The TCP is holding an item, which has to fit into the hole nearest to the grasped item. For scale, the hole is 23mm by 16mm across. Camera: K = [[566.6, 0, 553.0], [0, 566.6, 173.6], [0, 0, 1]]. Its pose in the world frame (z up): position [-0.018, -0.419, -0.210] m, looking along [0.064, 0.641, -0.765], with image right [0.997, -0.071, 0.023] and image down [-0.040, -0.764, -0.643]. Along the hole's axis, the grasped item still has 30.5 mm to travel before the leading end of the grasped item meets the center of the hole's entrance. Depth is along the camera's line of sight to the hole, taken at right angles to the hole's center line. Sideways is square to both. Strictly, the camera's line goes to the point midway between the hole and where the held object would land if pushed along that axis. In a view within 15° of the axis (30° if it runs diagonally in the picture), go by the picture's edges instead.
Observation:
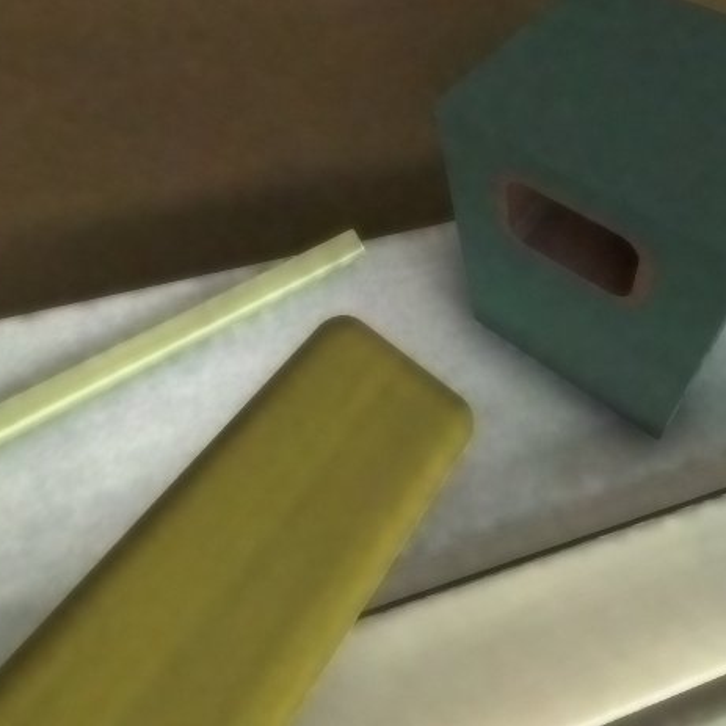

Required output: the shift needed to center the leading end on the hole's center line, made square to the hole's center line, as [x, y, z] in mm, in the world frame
[1.4, -1.1, -12.2]

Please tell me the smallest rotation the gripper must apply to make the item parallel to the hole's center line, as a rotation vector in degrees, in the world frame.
[2, -2, -4]

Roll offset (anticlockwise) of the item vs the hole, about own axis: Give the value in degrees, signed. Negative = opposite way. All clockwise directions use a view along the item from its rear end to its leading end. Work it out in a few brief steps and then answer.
Across its leading end, its midline runs from (341, 315) to (475, 418)
Matched to the hole, that would run from (343, 326) to (478, 410)
So it's rolled about 20° clockwise
Answer: -20

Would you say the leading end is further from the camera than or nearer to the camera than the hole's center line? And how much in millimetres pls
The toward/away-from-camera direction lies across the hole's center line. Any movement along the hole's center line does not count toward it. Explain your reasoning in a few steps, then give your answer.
Leading end at (408, 366), hole at (568, 240)
Gap along the axis ≈ 30.5 mm
Pushed straight in, it lands at (561, 185)
Its miss has a component of 38.8 px nearer to the camera
Scale that way ≈ 3.54 px/mm
Offset = 38.8 / 3.54 = 11.0 mm
Answer: Nearer, 11.0 mm

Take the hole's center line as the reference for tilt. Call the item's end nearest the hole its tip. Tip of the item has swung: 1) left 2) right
1

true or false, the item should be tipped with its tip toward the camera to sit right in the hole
true

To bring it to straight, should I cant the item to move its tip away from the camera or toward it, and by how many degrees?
Tip toward the camera, 4°

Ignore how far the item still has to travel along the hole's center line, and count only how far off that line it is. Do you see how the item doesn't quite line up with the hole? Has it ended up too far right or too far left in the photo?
It's ended up too far left.

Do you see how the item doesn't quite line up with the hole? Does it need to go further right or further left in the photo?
It needs to go further right.
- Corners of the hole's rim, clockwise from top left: (505, 174), (642, 247), (628, 303), (509, 234)
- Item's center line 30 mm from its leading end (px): (152, 697)
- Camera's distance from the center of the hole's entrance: 8.7 cm
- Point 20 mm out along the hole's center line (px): (487, 345)
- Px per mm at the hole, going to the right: 6.6
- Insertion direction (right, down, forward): [0.55, -0.63, 0.55]
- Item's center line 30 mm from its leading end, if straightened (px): (144, 678)
